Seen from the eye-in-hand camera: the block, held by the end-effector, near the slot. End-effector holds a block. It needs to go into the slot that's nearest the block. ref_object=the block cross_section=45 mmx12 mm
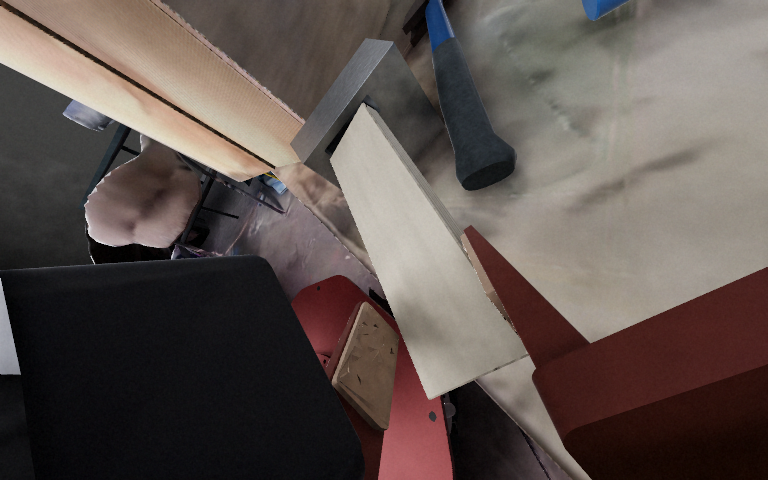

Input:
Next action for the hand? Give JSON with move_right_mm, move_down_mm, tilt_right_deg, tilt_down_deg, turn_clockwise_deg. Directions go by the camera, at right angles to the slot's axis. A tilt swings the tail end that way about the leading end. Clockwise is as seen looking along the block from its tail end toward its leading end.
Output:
{"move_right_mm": 4.6, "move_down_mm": -0.5, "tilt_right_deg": 6, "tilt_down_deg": -12, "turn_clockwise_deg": 15}

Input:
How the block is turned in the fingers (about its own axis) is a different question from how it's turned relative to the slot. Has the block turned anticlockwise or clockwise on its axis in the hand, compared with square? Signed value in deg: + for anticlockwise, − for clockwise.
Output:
16

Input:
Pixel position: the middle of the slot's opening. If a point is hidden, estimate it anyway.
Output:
[352, 130]

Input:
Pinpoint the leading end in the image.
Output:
[351, 136]

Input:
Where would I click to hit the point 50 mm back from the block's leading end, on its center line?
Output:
[376, 182]

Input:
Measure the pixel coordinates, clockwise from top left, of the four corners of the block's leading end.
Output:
[362, 101], [376, 110], [343, 165], [329, 159]

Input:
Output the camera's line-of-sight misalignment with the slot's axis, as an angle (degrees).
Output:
27 deg

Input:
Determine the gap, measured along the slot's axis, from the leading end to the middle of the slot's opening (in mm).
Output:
9 mm

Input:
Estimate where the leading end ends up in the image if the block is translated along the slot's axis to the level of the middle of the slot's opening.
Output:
[346, 132]

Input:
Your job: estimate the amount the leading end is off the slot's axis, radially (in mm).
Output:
5 mm
